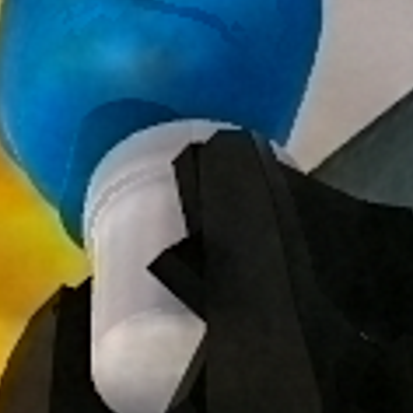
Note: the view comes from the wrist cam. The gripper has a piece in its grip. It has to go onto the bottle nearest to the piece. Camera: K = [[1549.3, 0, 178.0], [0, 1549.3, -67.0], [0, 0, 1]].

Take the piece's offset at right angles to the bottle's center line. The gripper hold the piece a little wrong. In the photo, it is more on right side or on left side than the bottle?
Right side
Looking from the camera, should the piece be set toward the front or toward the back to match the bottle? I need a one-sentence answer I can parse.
It should be set toward the back.
